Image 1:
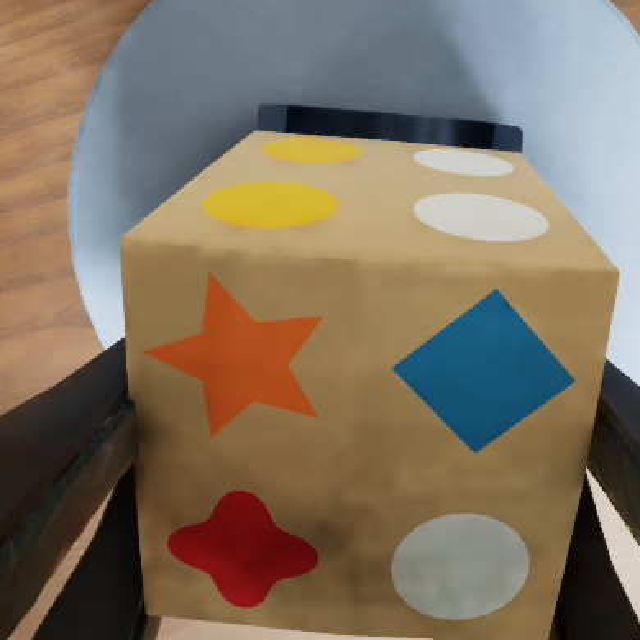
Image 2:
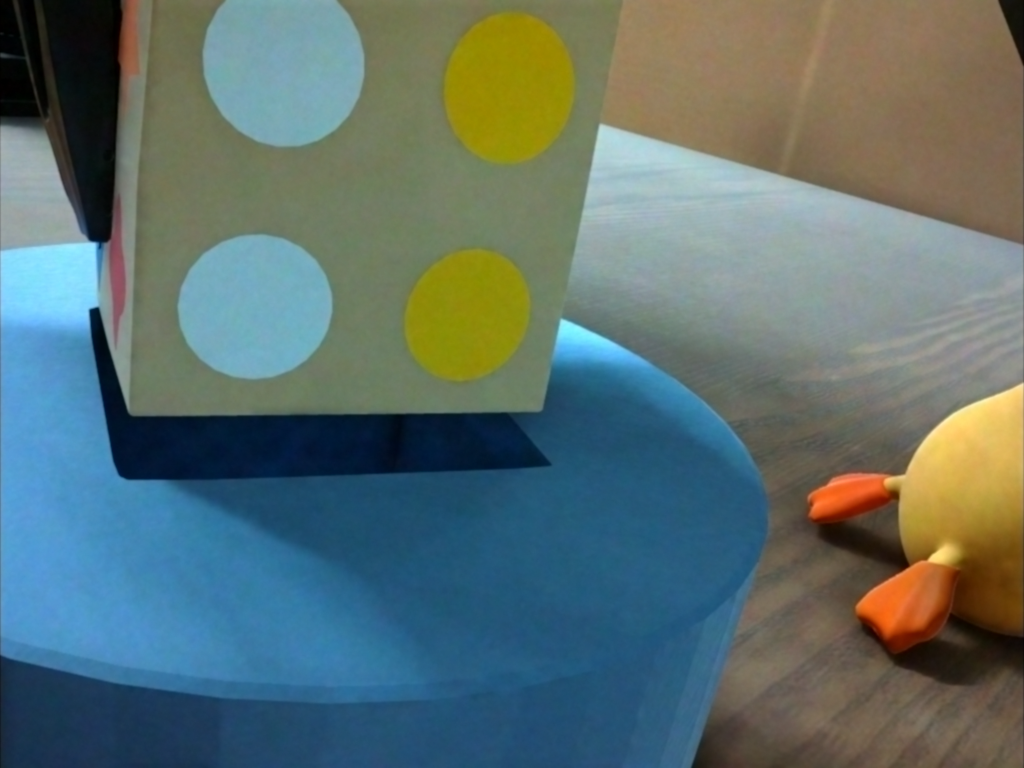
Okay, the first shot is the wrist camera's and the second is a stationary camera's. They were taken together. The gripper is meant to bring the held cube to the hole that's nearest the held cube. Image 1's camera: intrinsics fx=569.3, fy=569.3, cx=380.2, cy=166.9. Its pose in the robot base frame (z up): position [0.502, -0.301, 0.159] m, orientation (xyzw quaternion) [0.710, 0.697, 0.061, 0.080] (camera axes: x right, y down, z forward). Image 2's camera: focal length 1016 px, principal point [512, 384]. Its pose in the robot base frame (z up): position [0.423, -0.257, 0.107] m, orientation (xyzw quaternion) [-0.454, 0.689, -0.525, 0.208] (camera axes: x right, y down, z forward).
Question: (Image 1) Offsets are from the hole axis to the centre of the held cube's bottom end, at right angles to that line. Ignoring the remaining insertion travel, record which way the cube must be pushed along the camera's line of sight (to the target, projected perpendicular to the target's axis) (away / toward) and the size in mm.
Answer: Toward, 3.3 mm
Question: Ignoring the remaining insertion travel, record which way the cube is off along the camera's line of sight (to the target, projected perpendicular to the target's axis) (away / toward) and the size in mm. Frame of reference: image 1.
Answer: Away, 3.3 mm
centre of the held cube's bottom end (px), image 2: [302, 355]
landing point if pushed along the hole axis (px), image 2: [300, 371]
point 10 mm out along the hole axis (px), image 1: [377, 261]
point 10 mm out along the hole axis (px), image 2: [314, 309]
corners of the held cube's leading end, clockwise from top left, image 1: [252, 127], [520, 150], [484, 382], [248, 361]
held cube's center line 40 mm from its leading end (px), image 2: [333, 41]
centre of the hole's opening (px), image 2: [305, 381]
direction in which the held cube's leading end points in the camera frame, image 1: [0.03, -0.28, 0.96]
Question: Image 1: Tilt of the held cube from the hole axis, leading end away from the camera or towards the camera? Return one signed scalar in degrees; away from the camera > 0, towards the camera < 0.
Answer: -5
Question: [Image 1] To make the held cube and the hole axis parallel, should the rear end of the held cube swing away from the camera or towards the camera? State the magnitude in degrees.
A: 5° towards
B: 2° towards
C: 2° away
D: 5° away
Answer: A
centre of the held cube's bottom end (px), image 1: [375, 262]
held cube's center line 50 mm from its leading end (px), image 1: [359, 466]
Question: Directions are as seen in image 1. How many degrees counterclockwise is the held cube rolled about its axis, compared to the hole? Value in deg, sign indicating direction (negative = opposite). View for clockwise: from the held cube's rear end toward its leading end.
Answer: 1
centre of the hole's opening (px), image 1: [378, 242]
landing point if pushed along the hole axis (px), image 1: [376, 258]
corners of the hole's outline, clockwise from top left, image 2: [86, 304], [422, 319], [559, 469], [113, 482]
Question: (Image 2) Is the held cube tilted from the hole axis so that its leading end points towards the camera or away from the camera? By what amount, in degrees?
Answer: towards, 4°
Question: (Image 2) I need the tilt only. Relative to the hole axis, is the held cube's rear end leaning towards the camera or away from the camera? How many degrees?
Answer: away, 4°
